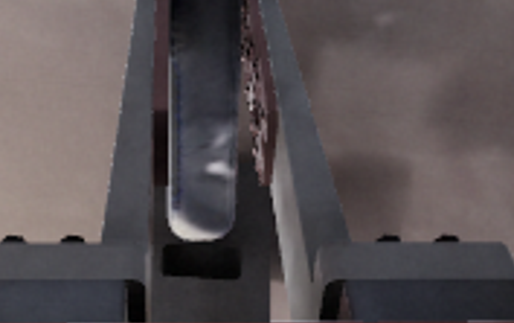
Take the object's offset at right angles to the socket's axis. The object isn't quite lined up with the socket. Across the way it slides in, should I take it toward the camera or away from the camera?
toward
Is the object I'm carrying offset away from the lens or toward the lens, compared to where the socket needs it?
It's offset away from the lens.
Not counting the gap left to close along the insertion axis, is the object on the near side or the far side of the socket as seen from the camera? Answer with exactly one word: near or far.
far
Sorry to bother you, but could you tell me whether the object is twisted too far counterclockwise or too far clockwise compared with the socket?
Counterclockwise
